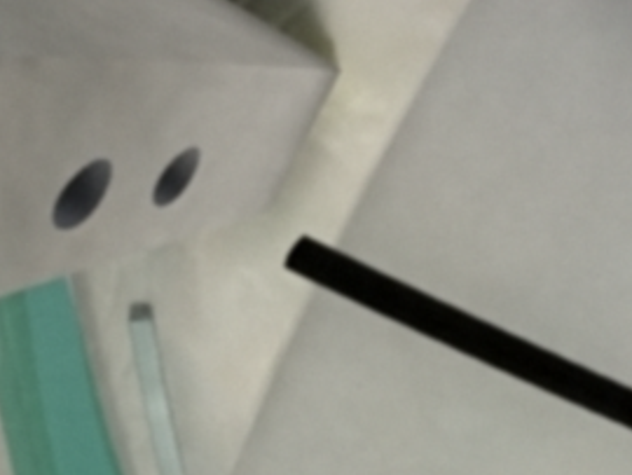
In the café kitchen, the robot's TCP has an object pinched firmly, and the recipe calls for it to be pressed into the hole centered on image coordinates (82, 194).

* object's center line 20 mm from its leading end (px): (478, 339)
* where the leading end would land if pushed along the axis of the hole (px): (126, 141)
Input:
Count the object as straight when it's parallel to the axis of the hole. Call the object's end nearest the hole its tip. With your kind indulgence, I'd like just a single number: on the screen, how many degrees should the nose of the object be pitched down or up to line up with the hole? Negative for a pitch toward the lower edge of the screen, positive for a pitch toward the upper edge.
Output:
+6°
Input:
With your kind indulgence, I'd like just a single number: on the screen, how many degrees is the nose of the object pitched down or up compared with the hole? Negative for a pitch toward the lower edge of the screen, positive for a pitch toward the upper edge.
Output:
-6°
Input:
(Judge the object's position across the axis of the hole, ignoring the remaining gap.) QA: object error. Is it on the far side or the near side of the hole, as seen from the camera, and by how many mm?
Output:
Far side, 2 mm
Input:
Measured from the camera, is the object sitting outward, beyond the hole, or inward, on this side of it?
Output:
Outward
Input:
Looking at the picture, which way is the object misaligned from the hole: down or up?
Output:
Up
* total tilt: 6°
